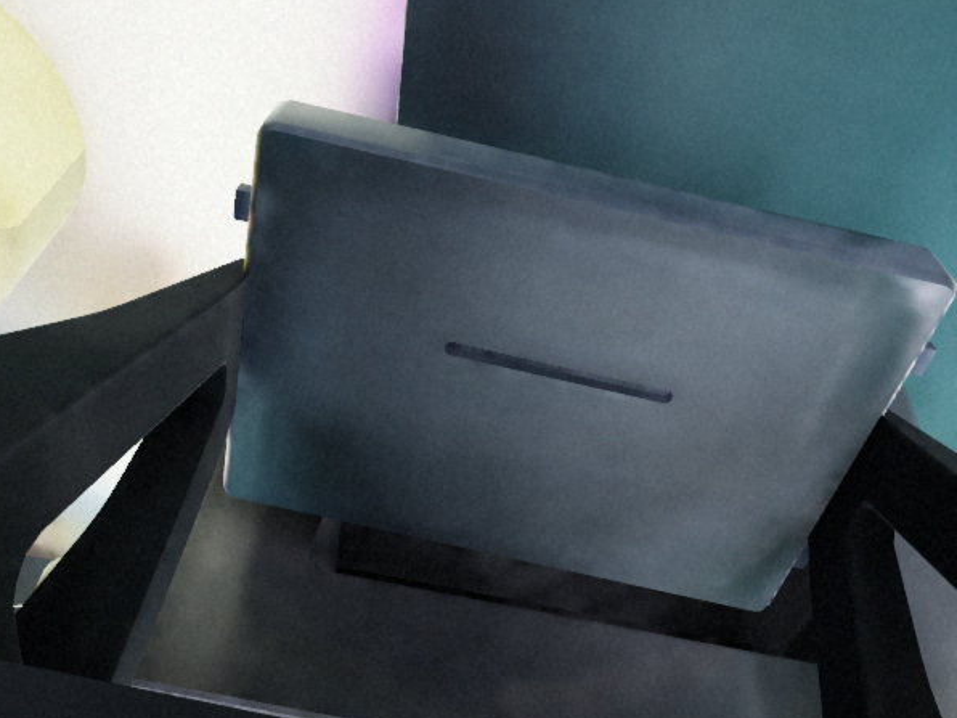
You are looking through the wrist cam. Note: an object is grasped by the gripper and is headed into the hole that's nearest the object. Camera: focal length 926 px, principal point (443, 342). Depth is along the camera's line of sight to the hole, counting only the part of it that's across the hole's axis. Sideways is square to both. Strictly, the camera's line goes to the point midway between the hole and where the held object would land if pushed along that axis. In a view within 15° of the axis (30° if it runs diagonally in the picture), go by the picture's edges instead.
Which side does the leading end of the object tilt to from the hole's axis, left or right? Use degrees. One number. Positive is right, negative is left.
-1

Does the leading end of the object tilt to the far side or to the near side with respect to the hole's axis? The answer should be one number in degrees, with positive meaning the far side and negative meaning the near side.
-8

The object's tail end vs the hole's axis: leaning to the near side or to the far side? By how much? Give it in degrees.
8 degrees to the far side
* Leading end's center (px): (498, 517)
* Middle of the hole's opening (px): (602, 561)
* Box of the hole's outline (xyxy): [311, 464, 897, 669]
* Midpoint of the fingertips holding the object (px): (546, 366)
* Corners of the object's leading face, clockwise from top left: (253, 424), (743, 533), (764, 617), (221, 498)
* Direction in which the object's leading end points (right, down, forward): [-0.20, 0.81, 0.55]
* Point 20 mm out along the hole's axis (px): (639, 476)
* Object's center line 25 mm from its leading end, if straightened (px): (532, 398)
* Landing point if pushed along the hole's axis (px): (490, 543)
